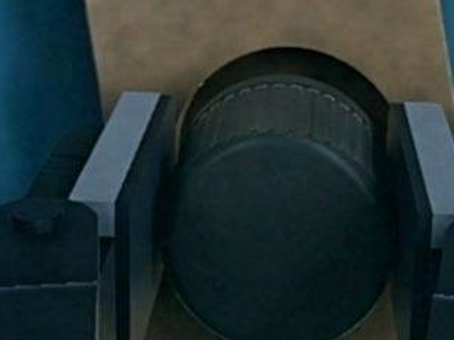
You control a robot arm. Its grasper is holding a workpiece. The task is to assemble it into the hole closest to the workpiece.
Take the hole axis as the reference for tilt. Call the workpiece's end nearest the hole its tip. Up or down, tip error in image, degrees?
Up 14°
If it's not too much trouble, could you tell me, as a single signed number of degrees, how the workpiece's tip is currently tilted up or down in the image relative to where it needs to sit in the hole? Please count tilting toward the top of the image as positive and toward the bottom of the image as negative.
+14°
